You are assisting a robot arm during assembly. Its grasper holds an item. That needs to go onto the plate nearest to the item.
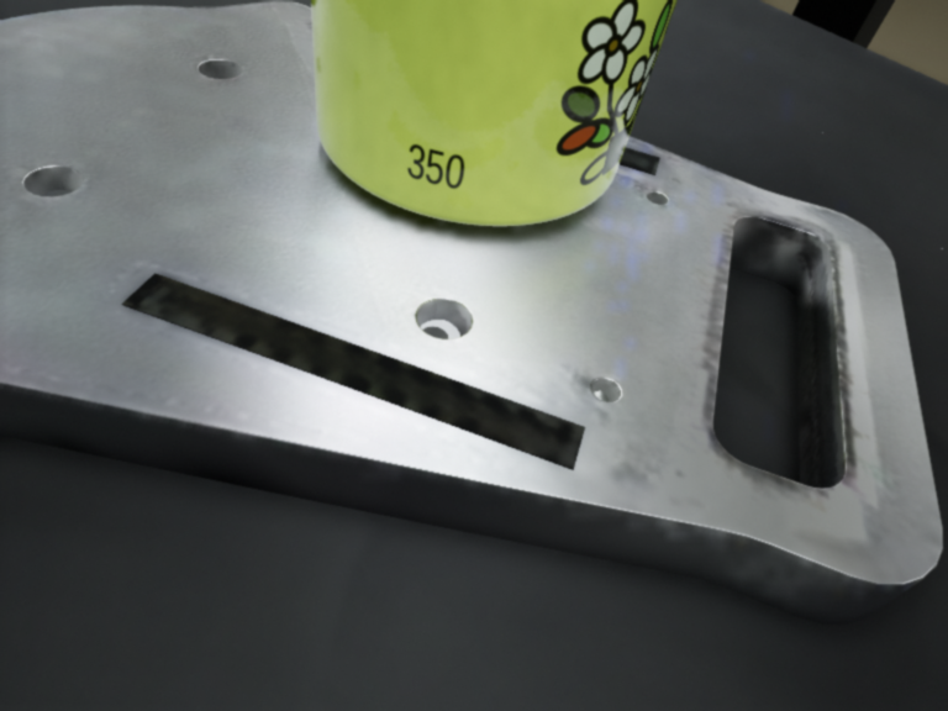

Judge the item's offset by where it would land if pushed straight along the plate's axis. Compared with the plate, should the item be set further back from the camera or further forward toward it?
Further forward
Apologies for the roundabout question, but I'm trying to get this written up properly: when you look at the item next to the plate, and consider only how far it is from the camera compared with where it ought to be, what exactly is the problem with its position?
It's too far from the camera
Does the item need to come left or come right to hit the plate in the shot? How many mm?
Left, 24.5 mm
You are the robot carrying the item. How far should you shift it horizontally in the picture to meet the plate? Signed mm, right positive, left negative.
-24.5 mm
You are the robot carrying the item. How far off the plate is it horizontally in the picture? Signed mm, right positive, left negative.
+24.5 mm
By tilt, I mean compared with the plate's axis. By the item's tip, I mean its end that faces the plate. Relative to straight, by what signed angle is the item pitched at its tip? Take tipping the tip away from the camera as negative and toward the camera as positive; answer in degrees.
+1.6°
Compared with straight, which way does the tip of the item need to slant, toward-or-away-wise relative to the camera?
Away from the camera
